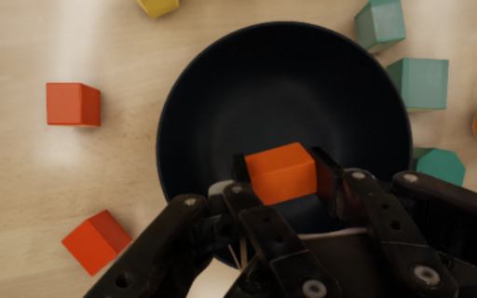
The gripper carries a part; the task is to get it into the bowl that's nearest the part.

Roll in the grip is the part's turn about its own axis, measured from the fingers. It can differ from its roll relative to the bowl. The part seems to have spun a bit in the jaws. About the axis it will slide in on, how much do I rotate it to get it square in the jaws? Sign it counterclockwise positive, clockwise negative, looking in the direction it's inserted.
-11°
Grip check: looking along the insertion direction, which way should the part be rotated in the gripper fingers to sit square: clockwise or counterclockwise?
Clockwise
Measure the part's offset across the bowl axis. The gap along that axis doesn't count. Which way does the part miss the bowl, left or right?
left
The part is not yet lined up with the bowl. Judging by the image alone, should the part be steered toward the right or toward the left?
Toward the right
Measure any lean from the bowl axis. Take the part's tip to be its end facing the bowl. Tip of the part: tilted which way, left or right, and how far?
6° to the left
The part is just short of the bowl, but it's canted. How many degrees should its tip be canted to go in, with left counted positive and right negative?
-6°
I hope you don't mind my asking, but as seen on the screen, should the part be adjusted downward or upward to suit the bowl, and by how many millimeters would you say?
Upward, 7 mm
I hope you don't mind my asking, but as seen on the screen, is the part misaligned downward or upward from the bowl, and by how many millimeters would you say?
Downward, 7 mm
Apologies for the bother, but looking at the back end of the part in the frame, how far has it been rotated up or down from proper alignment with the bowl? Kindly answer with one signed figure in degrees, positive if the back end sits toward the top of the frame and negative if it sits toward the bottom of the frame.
-18°
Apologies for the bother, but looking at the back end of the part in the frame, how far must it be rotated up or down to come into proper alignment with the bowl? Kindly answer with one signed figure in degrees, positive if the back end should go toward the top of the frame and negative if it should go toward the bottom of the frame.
+18°
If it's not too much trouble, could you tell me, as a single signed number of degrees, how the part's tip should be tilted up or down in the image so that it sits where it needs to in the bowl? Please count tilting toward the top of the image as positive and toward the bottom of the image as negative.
-18°
